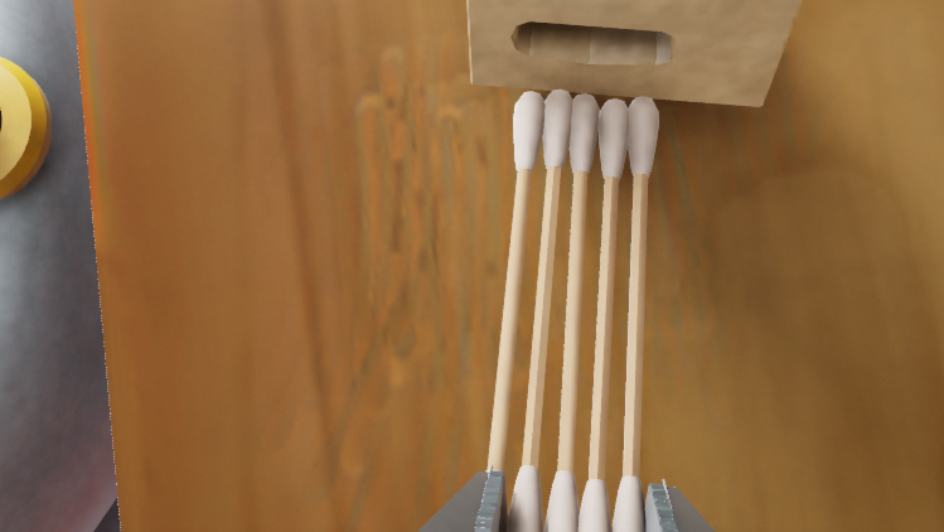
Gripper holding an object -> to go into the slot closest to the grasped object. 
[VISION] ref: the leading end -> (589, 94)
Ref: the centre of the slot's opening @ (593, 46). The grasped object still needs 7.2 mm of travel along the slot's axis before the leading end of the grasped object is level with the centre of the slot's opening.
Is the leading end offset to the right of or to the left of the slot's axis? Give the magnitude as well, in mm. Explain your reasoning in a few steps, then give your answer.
Leading end at (589, 94), slot at (593, 46)
Gap along the axis ≈ 7.2 mm
Pushed straight in, it lands at (591, 55)
Its miss has a component of 1.6 px left
Scale that way ≈ 6.64 px/mm
Offset = 1.6 / 6.64 = 0.2 mm
Answer: Left, 0.2 mm
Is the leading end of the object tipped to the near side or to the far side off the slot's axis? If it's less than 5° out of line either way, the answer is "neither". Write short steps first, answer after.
Leading end at (589, 94)
50 mm back along its center line: (567, 426)
If it were straight, that would be at (568, 425)
The difference has a component of 0.7 px to the far side
At about 2.42 px/mm, that's 0.7 / 2.42 = 0.3 mm
Its rear end leans asin(0.3 / 50) = 0° that way
Answer: neither
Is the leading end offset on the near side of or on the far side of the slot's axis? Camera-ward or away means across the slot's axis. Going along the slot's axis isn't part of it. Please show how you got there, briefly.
Leading end at (589, 94), slot at (593, 46)
Gap along the axis ≈ 7.2 mm
Pushed straight in, it lands at (591, 55)
Its miss has a component of 9.3 px to the far side
Scale that way ≈ 4.05 px/mm
Offset = 9.3 / 4.05 = 2.3 mm
Answer: Far side
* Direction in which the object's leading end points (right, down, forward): [0.08, -0.86, 0.50]
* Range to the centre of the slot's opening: 15.7 cm
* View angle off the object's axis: 55°
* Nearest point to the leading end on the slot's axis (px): (591, 85)
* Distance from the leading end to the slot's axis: 2.3 mm
